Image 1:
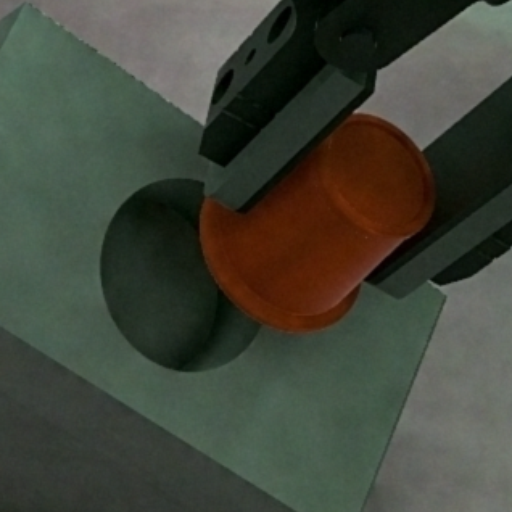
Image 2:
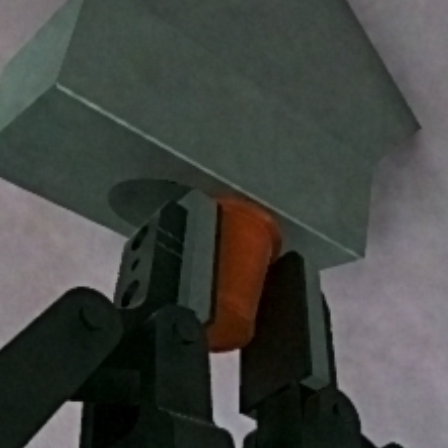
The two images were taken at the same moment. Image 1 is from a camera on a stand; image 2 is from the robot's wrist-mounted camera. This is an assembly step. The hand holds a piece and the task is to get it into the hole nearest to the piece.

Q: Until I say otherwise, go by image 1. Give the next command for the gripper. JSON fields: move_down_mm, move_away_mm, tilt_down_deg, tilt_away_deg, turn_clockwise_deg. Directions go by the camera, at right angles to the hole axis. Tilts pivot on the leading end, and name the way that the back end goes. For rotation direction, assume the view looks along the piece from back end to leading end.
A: {"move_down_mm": 0.1, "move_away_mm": -15.3, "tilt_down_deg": 15, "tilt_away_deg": -4, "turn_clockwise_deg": 0}
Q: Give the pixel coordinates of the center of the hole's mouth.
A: (187, 274)
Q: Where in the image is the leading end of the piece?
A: (278, 249)
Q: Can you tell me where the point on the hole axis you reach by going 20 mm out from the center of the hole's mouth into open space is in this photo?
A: (252, 256)
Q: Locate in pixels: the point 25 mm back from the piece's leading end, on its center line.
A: (364, 183)
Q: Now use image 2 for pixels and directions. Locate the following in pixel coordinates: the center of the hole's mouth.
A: (168, 211)
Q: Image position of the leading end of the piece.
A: (221, 236)
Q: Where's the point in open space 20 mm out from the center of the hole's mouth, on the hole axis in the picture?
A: (152, 280)
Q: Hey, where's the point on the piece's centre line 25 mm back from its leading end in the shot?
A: (209, 315)
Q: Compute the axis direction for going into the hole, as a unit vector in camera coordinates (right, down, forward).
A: [0.17, -0.89, 0.42]
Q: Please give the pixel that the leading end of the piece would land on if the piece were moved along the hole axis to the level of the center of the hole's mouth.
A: (225, 217)
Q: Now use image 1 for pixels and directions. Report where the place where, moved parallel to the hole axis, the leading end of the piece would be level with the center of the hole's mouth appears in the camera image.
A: (260, 254)
